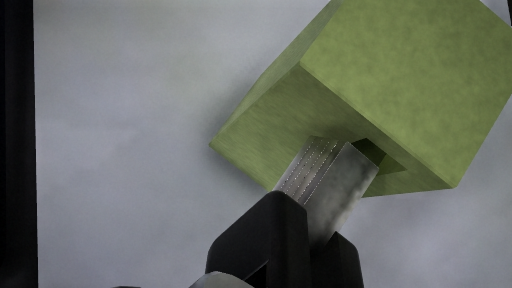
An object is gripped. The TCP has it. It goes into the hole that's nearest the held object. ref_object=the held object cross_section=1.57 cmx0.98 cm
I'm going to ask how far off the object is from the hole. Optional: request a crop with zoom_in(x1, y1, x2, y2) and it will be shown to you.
zoom_in(260, 50, 440, 230)
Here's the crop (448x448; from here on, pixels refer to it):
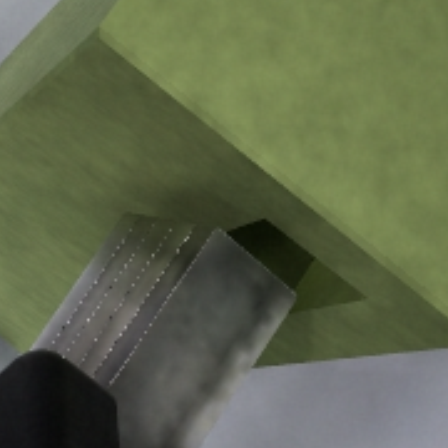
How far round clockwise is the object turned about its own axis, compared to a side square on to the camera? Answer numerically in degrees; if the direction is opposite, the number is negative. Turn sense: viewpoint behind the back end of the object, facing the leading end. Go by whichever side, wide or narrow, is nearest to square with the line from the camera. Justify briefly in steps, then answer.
Across its leading end, its midline runs from (171, 215) to (247, 281)
Square to the camera, that would run from (161, 217) to (258, 280)
So it's rolled about 30° clockwise
So: 30
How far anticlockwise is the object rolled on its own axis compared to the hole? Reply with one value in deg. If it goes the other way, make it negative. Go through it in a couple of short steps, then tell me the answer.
Across its leading end, its midline runs from (171, 215) to (247, 281)
Matched to the hole, that would run from (164, 215) to (254, 282)
So it's rolled about 15° clockwise
So: -15
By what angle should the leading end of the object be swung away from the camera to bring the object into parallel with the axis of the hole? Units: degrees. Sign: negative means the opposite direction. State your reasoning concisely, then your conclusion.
If it were straight, the object would be seen about 70° from end-on
It's seen about 76° from end-on
Its back end leans 76 - 70 = 6° further from the camera, so its leading end points nearer to the camera
So: 6
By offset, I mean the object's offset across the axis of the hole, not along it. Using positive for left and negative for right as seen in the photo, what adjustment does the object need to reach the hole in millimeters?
-5.4 mm
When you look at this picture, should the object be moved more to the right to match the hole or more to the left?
right
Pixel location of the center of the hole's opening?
(272, 270)
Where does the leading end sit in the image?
(209, 249)
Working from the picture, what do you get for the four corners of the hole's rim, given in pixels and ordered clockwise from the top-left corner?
(187, 245), (266, 217), (368, 299), (277, 315)
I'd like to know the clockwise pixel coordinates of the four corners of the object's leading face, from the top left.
(126, 209), (221, 222), (301, 293), (199, 272)
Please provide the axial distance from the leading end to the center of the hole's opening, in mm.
1.6
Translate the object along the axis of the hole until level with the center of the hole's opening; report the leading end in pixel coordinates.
(219, 234)
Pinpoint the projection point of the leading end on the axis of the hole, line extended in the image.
(262, 285)
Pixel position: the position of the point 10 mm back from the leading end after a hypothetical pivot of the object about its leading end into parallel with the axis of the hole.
(146, 342)
